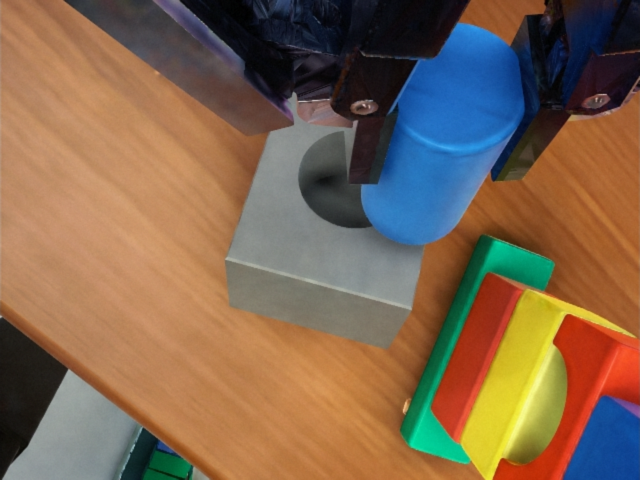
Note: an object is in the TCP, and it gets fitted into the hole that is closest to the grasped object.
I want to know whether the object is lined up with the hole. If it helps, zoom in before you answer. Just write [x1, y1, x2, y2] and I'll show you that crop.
[230, 0, 610, 380]
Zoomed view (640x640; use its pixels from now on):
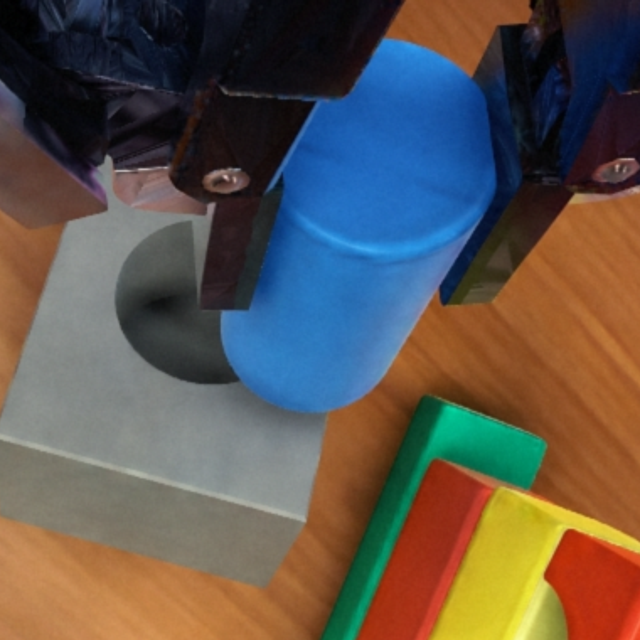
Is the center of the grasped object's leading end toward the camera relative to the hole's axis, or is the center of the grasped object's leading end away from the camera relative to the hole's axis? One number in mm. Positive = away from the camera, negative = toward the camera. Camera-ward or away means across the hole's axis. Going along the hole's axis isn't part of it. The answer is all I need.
-1.6
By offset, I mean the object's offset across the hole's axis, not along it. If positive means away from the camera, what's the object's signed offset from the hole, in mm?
-1.6 mm
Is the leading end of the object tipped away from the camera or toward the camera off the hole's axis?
Away
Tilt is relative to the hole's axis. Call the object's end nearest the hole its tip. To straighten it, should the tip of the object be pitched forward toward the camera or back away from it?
The tip should be pitched forward toward the camera.
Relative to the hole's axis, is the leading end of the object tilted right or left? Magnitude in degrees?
Right, 1 degree
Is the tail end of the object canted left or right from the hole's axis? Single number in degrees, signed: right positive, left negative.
-1
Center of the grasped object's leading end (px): (308, 329)
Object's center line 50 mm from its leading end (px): (366, 186)
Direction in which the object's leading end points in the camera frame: [-0.02, 0.30, 0.95]
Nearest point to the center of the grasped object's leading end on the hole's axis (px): (210, 288)
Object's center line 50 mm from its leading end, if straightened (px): (386, 145)
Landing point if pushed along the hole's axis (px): (303, 338)
